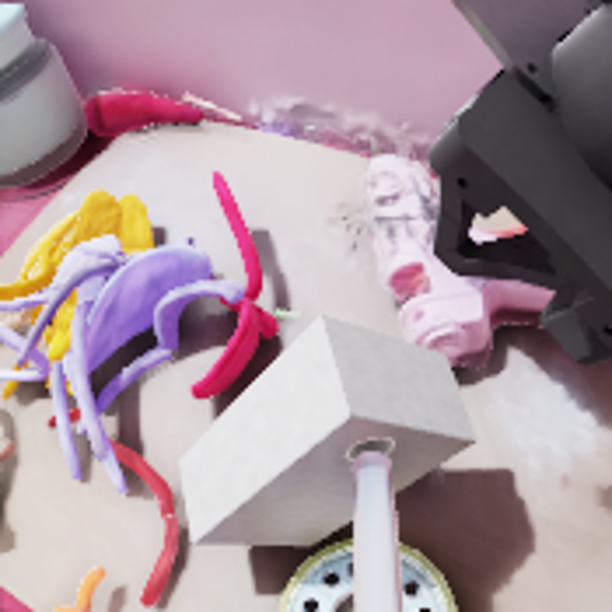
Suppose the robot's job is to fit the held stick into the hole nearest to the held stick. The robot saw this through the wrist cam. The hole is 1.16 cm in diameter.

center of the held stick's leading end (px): (372, 466)
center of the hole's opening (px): (370, 450)
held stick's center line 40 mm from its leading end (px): (378, 589)
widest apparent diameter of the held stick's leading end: 39 px
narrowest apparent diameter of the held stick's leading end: 30 px
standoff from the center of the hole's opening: 2.7 mm
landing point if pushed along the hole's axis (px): (369, 456)

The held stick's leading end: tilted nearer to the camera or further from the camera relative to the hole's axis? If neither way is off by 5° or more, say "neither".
further

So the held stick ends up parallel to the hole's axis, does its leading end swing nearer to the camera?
yes
